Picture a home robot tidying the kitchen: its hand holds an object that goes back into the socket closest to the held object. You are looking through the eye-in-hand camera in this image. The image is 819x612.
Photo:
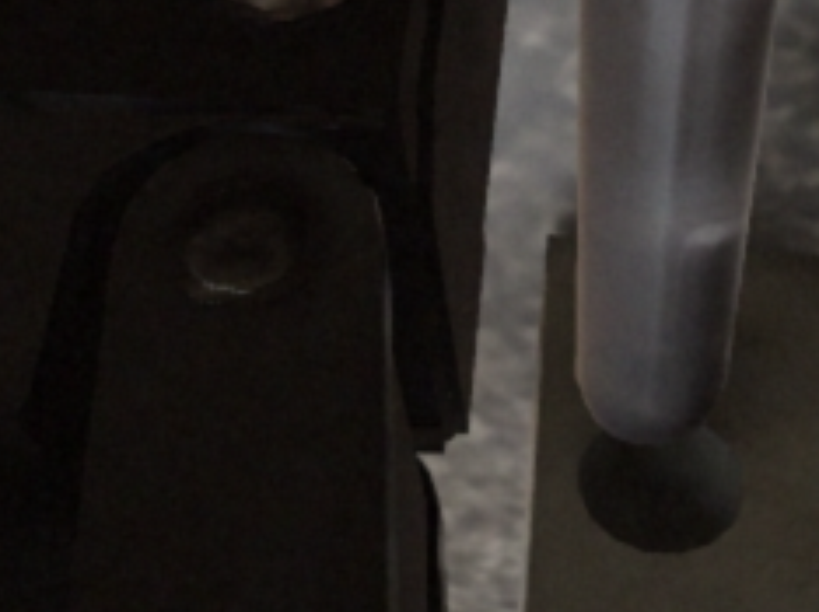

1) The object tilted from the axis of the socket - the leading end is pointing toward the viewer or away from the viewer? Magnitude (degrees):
away, 1°

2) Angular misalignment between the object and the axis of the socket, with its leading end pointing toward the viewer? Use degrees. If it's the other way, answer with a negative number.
-1

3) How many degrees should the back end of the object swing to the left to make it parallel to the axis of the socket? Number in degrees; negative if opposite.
-4

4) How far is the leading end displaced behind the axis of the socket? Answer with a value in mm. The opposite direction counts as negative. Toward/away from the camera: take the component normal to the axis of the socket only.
6.2

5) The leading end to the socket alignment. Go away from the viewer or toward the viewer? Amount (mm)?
toward, 6.2 mm

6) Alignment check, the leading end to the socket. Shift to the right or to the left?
right

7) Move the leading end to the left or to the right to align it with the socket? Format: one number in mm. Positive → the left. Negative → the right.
-2.9

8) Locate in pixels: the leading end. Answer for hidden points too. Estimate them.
(650,392)

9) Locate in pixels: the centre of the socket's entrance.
(661,480)

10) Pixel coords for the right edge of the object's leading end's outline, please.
(719,402)

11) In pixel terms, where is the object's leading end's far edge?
(660,339)

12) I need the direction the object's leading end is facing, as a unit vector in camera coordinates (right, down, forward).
[-0.06, 0.71, 0.70]
